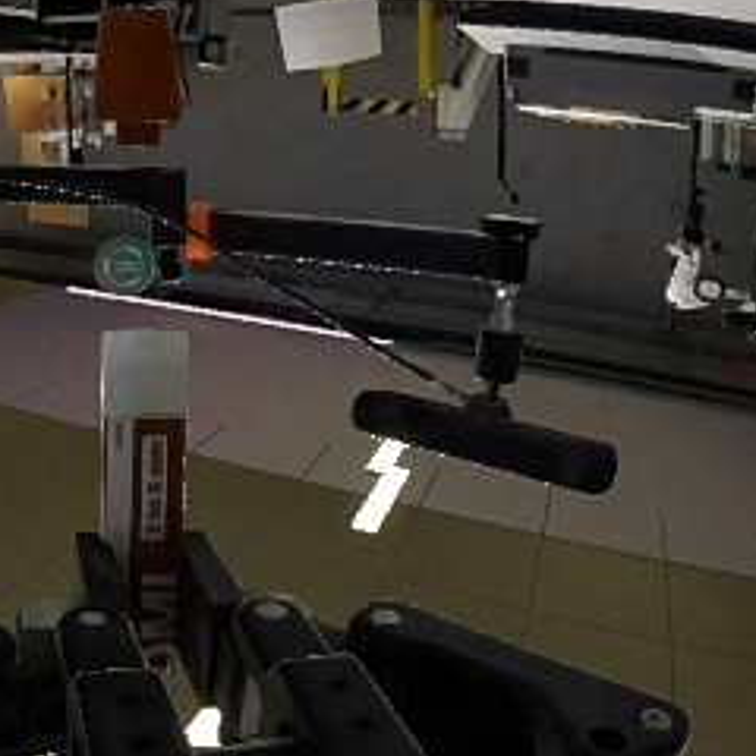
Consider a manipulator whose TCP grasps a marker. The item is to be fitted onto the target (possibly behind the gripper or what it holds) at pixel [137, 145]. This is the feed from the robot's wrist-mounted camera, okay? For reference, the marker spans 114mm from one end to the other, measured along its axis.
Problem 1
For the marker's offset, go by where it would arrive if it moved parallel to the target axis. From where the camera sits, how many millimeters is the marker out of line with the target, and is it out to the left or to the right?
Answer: 1.5 mm, to the right
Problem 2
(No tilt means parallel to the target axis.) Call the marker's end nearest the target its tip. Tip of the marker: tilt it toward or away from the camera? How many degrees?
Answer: Toward, 20.7°
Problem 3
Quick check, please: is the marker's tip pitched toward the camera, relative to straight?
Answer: No
